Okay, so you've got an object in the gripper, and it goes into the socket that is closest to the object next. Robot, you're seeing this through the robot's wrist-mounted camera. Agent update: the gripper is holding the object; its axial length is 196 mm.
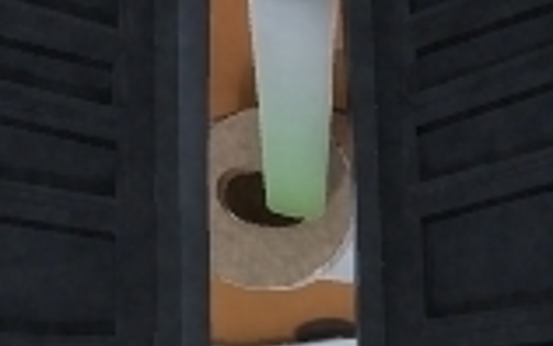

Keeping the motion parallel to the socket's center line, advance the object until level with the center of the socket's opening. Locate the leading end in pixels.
(296, 209)

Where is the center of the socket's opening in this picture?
(264, 197)

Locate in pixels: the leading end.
(295, 208)

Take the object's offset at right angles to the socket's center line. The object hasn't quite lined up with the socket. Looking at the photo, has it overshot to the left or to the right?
It has overshot to the right.

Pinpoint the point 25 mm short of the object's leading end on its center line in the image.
(293, 174)

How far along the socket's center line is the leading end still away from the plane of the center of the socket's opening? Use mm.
Unclear when looking along the axis: probably 0 to 17 mm. A side view would help.

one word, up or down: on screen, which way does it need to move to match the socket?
up

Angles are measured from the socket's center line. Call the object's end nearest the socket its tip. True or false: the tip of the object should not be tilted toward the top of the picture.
False

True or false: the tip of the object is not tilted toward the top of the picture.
True

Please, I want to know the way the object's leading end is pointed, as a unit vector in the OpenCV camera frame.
[-0.04, 0.41, 0.91]

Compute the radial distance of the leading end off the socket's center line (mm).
5 mm
